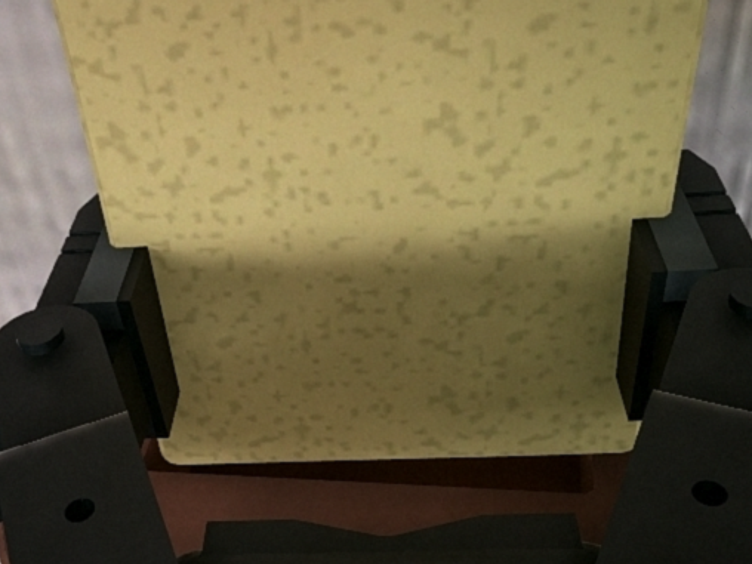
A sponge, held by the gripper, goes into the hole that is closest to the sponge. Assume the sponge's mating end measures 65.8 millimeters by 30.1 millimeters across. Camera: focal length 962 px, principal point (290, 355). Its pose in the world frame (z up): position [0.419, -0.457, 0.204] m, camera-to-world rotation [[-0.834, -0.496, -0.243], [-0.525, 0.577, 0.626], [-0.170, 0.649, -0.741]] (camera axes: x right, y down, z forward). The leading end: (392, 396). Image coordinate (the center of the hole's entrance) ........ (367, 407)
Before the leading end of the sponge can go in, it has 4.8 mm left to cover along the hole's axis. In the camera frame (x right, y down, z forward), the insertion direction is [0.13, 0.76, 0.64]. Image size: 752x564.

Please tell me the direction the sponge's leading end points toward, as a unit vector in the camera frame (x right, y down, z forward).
[0.11, 0.81, 0.57]
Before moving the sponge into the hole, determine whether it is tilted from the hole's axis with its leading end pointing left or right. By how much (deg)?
1° left
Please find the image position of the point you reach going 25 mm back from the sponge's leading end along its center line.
(383, 250)
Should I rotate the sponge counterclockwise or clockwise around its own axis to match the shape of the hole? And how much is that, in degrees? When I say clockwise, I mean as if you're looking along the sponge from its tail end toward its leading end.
6° clockwise
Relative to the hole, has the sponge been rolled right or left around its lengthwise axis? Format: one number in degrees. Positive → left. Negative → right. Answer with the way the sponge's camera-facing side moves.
-6
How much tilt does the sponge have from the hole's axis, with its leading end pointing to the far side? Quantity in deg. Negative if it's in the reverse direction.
-5
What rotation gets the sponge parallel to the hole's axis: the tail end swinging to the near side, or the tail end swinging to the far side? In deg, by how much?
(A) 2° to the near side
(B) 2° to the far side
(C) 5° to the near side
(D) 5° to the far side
C
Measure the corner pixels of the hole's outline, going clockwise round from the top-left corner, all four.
(189, 340), (586, 348), (596, 494), (136, 470)
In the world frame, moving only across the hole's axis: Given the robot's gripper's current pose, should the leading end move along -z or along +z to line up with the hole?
-z
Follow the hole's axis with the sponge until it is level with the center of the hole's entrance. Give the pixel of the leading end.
(394, 419)
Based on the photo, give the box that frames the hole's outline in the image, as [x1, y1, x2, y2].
[136, 340, 596, 494]
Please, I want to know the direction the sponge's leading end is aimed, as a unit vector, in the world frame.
[-0.63, 0.77, 0.09]
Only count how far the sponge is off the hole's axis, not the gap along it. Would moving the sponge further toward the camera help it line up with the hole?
No
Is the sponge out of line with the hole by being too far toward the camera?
Yes
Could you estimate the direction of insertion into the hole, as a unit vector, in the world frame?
[-0.64, 0.77, 0.00]
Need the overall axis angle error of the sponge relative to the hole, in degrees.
5
